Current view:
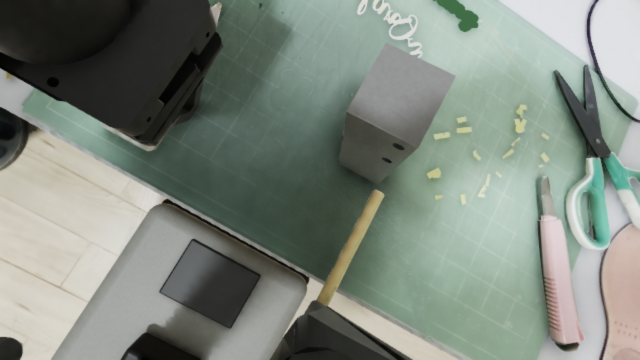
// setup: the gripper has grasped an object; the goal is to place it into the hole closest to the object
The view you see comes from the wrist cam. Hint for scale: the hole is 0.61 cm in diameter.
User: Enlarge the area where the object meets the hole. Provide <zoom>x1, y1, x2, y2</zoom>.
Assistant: <zoom>310, 110, 470, 270</zoom>
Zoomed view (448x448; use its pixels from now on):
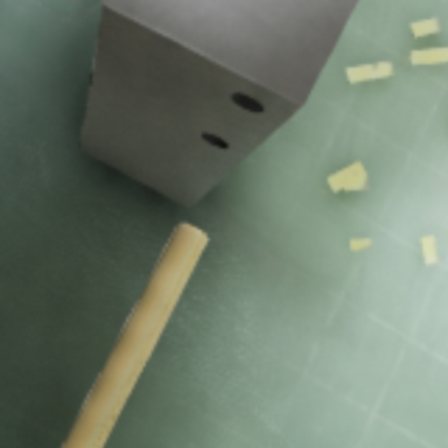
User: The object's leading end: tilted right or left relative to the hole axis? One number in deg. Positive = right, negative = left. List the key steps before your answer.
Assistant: Leading end at (193, 229)
30 mm back along its center line: (105, 402)
If it were straight, that would be at (102, 400)
The difference has a component of 2.7 px right
At about 6.75 px/mm, that's 2.7 / 6.75 = 0.4 mm
Its back end leans asin(0.4 / 30) = 1° that way, so its leading end points left
So: -1
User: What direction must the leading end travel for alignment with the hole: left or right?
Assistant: left
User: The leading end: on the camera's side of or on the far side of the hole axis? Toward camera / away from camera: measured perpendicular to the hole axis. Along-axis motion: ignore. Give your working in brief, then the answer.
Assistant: Leading end at (193, 229), hole at (247, 102)
Gap along the axis ≈ 26.0 mm
Pushed straight in, it lands at (267, 91)
Its miss has a component of 19.4 px towards the camera
Scale that way ≈ 2.31 px/mm
Offset = 19.4 / 2.31 = 8.4 mm
So: camera's side
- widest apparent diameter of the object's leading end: 34 px
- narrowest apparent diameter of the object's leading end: 8 px
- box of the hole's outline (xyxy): [230, 93, 263, 112]
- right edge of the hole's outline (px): (263, 110)
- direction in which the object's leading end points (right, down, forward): [0.48, -0.86, 0.17]
